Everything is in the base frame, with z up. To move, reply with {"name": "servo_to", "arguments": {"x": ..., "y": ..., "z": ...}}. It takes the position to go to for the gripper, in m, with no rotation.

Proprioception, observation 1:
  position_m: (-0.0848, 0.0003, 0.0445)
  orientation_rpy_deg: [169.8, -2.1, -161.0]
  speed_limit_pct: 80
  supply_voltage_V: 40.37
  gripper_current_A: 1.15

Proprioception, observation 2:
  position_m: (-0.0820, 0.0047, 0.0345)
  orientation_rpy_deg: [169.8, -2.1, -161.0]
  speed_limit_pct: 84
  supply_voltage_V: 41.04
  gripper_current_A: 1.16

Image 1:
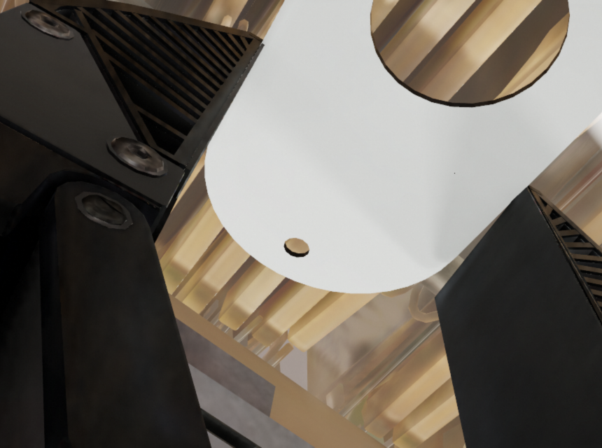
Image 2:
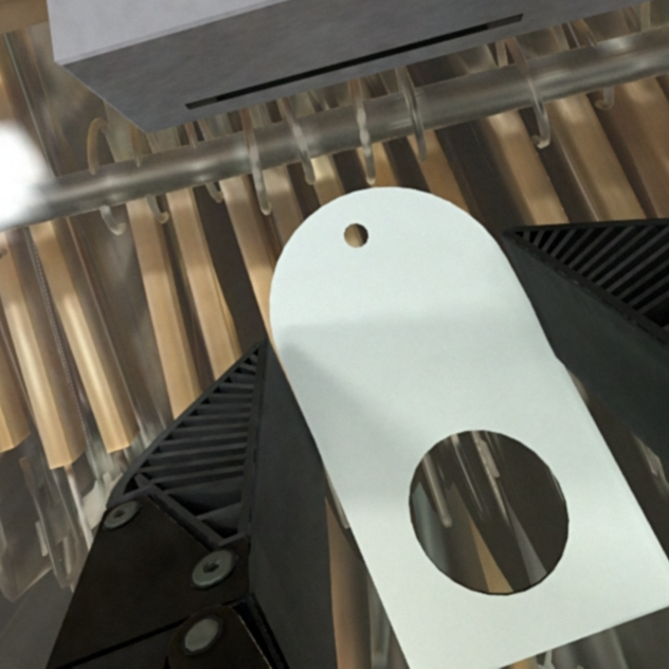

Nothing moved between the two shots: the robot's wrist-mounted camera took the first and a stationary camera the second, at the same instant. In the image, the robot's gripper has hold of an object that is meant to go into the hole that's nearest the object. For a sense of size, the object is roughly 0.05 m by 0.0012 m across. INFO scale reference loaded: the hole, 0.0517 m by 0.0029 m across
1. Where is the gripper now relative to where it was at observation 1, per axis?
(0.0028, 0.0044, -0.0100)

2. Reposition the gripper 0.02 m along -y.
{"name": "servo_to", "arguments": {"x": -0.0820, "y": -0.0153, "z": 0.0345}}

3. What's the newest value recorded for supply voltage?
41.04 V
